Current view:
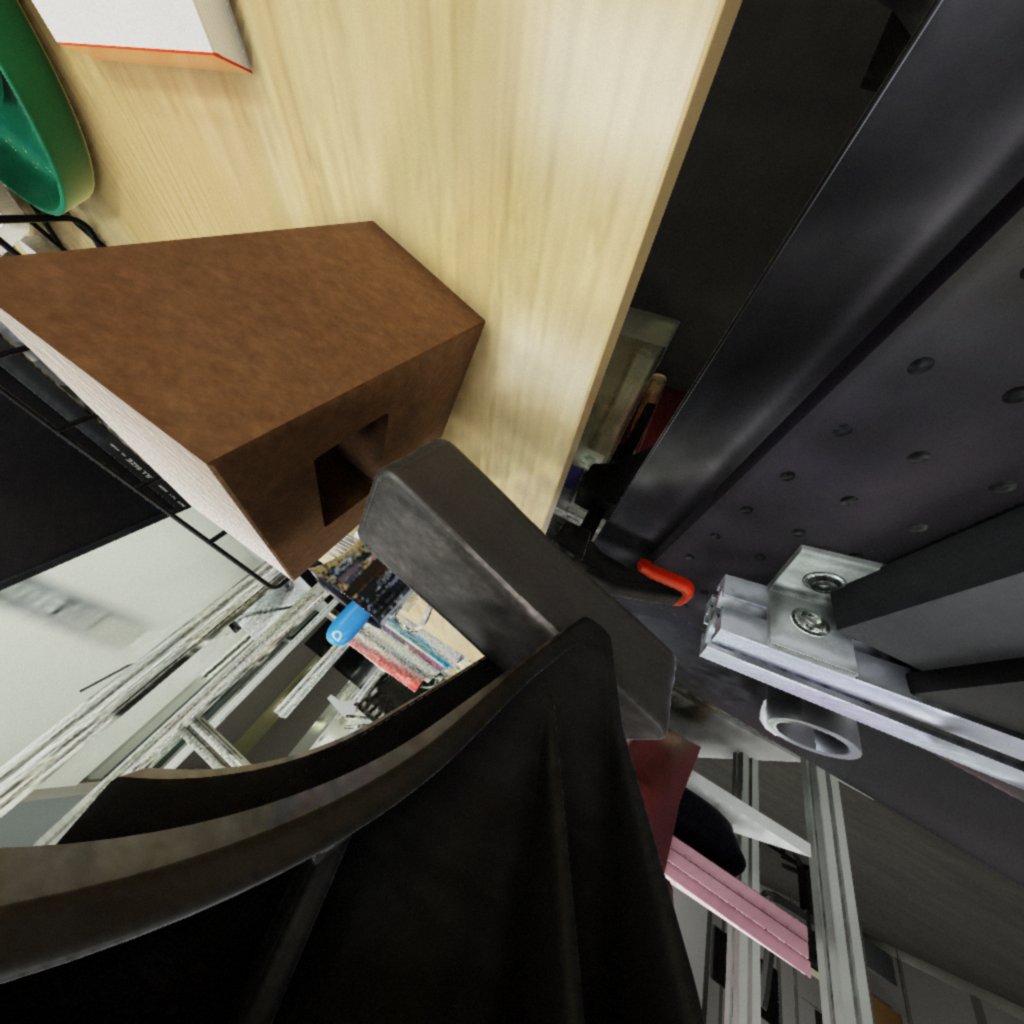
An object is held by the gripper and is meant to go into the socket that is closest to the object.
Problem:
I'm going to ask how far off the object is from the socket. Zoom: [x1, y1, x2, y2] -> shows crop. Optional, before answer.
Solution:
[250, 250, 840, 840]
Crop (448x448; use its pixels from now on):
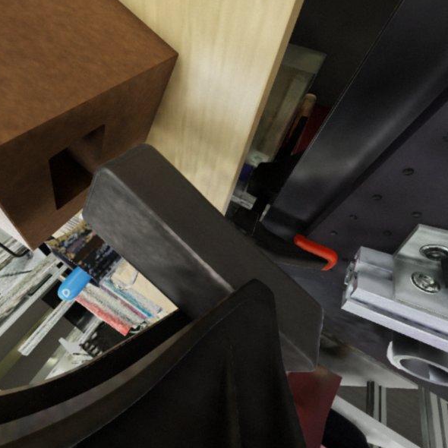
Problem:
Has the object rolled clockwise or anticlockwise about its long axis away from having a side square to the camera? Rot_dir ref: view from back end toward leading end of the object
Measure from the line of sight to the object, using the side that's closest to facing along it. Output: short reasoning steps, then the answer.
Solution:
Across its leading end, its midline runs from [84, 193] to [128, 167]
Square to the camera, that would run from [86, 199] to [129, 160]
So it's rolled about 34° clockwise
=> clockwise
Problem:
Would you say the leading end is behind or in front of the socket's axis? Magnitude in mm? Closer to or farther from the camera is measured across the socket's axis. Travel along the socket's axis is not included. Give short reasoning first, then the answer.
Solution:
Leading end at [108, 179], socket at [78, 172]
Gap along the axis ≈ 14.5 mm
Pushed straight in, it lands at [85, 161]
Its miss has a component of 2.8 px toward the viewer
Scale that way ≈ 0.76 px/mm
Offset = 2.8 / 0.76 = 3.7 mm
=> 3.7 mm in front
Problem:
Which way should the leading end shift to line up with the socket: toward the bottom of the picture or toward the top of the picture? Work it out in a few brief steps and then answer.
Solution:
Leading end at [108, 179], socket at [78, 172]
Gap along the axis ≈ 14.5 mm
Pushed straight in, it lands at [85, 161]
Its miss has a component of 13.3 px toward the top of the picture
Scale that way ≈ 1.97 px/mm
Offset = 13.3 / 1.97 = 6.8 mm
=> down
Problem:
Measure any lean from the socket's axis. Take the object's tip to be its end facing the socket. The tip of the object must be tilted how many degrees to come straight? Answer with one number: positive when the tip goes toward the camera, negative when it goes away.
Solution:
+3°
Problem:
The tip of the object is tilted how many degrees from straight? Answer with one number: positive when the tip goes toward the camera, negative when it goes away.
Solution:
-3°
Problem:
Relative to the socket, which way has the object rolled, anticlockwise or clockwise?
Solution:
clockwise
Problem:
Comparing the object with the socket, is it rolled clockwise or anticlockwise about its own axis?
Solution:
clockwise
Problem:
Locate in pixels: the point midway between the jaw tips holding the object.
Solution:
[228, 293]
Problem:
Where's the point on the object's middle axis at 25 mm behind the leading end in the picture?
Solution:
[143, 212]
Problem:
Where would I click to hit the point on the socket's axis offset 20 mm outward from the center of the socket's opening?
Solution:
[109, 196]
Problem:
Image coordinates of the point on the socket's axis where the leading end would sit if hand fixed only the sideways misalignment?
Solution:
[101, 189]
